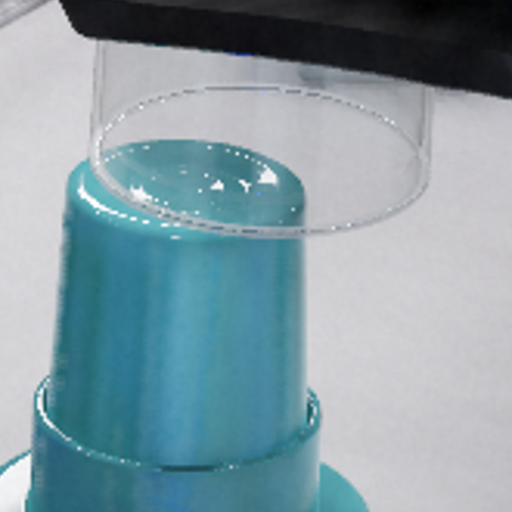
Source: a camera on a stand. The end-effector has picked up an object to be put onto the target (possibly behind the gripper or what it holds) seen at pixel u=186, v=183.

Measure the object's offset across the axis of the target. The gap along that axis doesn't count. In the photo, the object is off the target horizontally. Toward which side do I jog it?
The left side
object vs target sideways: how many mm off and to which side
4.3 mm, right
